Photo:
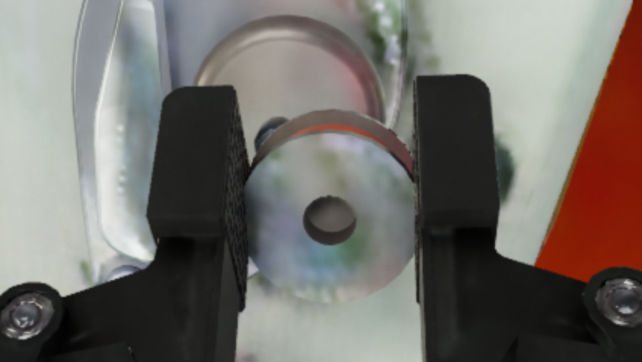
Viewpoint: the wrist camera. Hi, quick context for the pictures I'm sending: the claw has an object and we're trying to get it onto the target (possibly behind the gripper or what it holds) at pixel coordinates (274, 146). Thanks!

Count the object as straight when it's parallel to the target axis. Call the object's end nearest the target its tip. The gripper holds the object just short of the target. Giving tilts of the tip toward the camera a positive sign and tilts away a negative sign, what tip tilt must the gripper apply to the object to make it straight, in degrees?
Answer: -3°

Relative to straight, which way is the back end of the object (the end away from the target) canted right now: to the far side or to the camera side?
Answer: Far side

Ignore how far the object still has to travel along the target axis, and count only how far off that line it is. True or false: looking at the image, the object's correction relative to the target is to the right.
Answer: False

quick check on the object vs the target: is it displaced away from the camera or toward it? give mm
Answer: away from the camera, 1.4 mm

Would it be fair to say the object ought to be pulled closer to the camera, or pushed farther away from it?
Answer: pulled

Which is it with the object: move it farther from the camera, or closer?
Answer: Move it closer to the camera, 1.4 mm.
